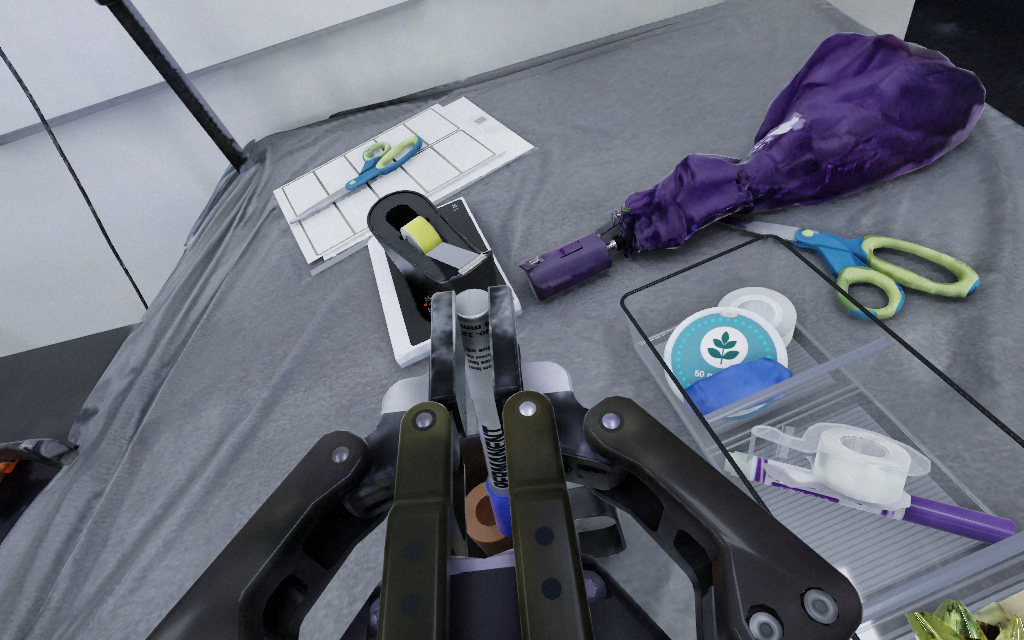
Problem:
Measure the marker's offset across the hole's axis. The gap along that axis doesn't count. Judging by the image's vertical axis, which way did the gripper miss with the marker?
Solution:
Down

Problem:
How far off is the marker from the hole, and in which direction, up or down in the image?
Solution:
9.1 mm down

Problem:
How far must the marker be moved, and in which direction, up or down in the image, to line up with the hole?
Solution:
9.1 mm up

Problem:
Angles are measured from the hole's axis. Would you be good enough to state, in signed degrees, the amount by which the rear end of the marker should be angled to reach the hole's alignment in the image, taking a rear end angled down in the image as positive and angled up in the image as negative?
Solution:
+1.7°

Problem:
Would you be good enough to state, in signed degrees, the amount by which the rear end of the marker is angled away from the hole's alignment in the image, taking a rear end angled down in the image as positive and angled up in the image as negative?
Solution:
-1.7°

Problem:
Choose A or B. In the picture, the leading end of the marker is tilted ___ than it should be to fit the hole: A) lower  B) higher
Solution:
A

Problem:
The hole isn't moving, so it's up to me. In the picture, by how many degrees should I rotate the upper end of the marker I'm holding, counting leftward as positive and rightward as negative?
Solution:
10.6°

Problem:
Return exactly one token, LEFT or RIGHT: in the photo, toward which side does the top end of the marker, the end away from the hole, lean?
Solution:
RIGHT

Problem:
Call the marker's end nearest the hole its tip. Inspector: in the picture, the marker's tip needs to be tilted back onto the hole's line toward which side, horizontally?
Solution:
Right

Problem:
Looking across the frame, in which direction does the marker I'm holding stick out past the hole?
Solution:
To the right.

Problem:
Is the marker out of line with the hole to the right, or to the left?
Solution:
right

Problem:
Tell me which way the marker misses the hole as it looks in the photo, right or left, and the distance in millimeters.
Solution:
Right, 12.6 millimeters
